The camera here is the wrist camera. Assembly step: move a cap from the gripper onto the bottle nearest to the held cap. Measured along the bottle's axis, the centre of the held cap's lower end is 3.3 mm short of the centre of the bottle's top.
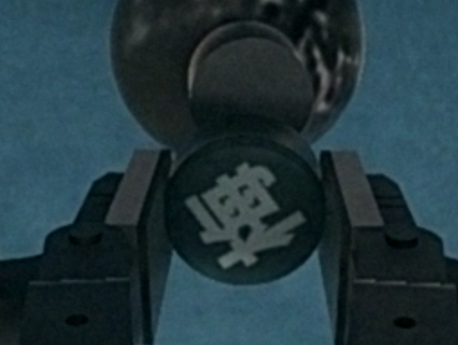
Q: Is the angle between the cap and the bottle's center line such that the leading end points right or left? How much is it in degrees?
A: 4.8° right
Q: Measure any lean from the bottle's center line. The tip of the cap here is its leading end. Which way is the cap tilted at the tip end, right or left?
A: Right
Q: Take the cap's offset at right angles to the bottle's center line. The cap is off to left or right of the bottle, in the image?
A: Left
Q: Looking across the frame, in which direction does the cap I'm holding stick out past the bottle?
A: To the left.
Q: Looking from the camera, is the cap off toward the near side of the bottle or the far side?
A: Far side
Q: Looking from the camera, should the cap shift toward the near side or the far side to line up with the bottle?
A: Near side
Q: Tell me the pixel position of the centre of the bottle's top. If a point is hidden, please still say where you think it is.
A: (251, 99)
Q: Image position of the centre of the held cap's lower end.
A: (245, 185)
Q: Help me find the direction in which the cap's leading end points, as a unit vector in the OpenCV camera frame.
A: [0.00, -0.25, 0.97]
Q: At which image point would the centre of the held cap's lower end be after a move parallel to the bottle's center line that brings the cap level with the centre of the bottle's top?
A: (244, 179)
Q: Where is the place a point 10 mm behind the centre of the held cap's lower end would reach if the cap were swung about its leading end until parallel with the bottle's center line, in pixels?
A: (249, 205)
